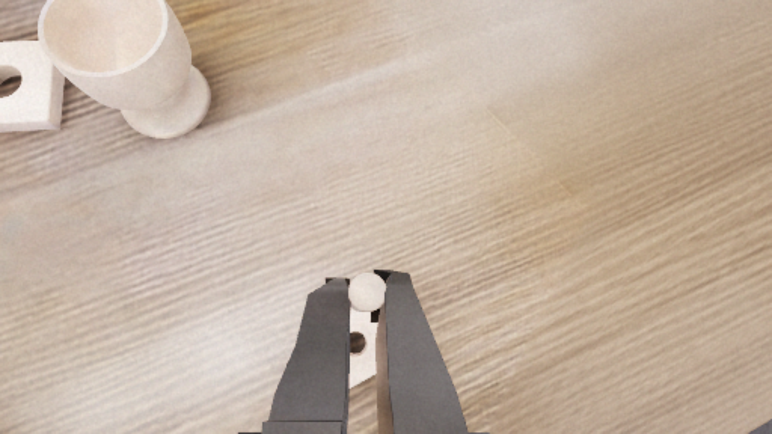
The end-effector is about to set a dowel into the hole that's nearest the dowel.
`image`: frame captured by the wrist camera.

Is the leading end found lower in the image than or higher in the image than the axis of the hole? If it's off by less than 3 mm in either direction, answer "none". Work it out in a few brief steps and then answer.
Leading end at (360, 298), hole at (355, 343)
Gap along the axis ≈ 35.4 mm
Pushed straight in, it lands at (359, 303)
Its miss has a component of 40.3 px up in the image
Scale that way ≈ 2.47 px/mm
Offset = 40.3 / 2.47 = 16.3 mm
Final answer: higher

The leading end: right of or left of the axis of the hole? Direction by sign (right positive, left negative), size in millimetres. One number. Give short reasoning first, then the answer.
Leading end at (360, 298), hole at (355, 343)
Gap along the axis ≈ 35.4 mm
Pushed straight in, it lands at (359, 303)
Its miss has a component of 3.1 px right
Scale that way ≈ 2.4 px/mm
Offset = 3.1 / 2.4 = 1.3 mm
Final answer: 1.3
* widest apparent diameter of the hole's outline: 25 px
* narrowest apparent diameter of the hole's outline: 24 px
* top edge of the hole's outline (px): (355, 331)
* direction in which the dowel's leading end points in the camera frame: [-0.08, 0.23, 0.97]
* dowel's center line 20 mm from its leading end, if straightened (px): (361, 294)
